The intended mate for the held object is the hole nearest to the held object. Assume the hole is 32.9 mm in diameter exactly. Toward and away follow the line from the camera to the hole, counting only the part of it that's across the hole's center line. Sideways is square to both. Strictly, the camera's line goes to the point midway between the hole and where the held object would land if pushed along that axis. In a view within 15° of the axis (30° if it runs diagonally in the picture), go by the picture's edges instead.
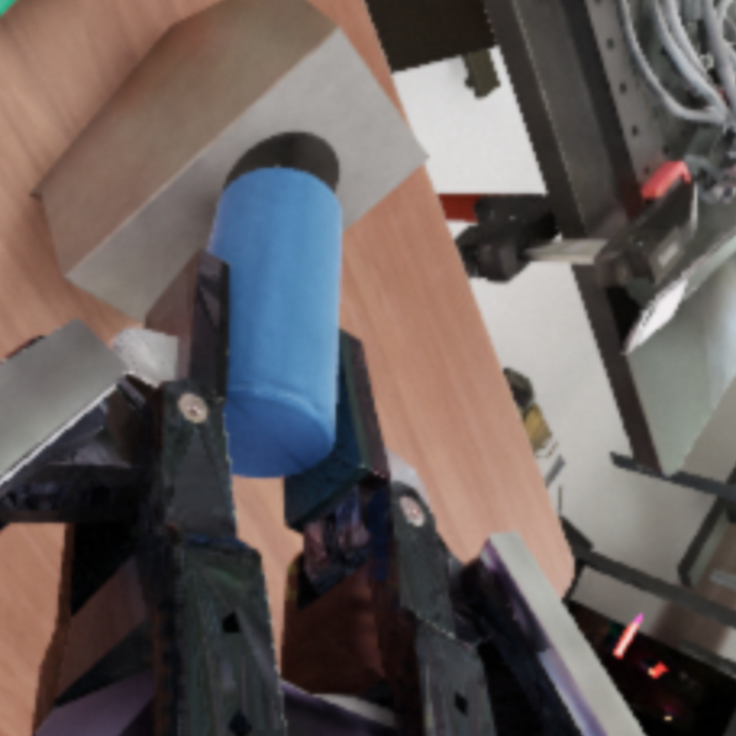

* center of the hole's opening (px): (281, 188)
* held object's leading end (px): (279, 215)
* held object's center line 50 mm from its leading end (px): (257, 388)
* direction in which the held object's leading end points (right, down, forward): [0.09, -0.67, 0.73]
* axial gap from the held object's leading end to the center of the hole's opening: 11 mm
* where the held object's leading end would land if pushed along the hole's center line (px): (263, 191)

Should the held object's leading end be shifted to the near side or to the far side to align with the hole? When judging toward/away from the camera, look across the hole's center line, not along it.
far side

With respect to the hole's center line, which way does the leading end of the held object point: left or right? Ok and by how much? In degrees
right, 25.8°

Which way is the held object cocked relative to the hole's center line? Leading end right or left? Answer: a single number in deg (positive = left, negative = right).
-25.8
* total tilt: 27.7°
